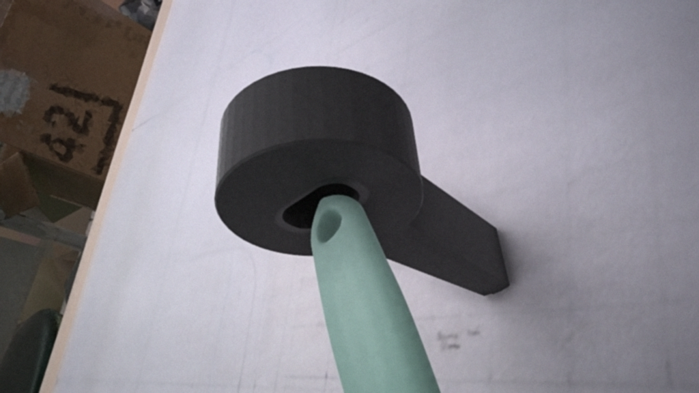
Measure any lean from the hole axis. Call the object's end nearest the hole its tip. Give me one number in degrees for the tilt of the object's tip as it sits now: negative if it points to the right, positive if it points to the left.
+11°
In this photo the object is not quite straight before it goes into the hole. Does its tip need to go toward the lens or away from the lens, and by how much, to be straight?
Toward the lens, 11°
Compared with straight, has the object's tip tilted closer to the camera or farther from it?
Farther from the camera.
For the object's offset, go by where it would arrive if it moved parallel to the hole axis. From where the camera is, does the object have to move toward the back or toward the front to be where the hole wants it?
back
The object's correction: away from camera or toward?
Away from the camera.
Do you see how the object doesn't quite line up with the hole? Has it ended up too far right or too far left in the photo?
It's ended up too far right.
